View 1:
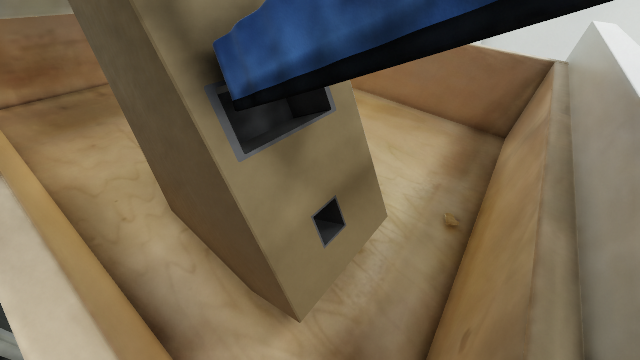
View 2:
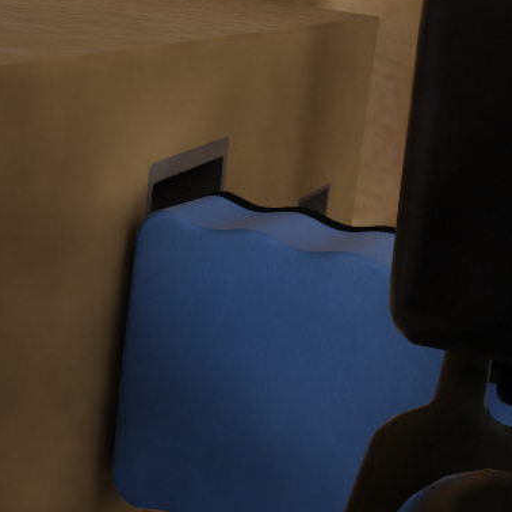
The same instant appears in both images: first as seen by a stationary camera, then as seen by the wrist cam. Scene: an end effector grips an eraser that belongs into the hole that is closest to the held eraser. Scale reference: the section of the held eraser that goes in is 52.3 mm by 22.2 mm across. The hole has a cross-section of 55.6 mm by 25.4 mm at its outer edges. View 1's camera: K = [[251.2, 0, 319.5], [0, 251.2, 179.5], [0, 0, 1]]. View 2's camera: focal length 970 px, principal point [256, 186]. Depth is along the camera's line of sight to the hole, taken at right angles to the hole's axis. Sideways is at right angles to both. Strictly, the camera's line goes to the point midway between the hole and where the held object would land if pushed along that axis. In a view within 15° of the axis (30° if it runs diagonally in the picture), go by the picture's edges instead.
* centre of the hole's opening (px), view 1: [283, 101]
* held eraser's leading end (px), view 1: [275, 71]
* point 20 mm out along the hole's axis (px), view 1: [315, 90]
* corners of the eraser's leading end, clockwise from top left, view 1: [210, 46], [307, 38], [320, 88], [234, 112]
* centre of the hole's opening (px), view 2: [177, 311]
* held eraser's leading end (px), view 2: [153, 337]
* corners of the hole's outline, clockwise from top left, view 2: [153, 181], [223, 155], [198, 416], [130, 473]
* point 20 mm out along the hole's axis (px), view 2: [274, 340]
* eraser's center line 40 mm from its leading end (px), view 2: [369, 400]
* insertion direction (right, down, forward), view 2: [-0.89, -0.21, 0.40]
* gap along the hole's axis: 2.1 mm
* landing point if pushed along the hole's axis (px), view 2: [143, 334]
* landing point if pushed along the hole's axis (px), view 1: [272, 72]
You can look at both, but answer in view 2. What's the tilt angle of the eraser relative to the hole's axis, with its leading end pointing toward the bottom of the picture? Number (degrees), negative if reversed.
+1
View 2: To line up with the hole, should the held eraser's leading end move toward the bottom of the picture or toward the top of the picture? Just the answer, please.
up
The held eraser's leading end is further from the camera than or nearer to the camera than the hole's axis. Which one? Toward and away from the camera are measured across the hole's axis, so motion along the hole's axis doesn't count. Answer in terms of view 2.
nearer
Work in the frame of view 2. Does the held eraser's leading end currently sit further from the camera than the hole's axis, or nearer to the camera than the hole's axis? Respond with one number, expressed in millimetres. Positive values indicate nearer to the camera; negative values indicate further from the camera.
+10.6
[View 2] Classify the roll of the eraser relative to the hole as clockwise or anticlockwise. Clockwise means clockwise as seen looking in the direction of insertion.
clockwise
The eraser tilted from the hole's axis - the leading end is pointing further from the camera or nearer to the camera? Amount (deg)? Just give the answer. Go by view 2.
nearer, 1°
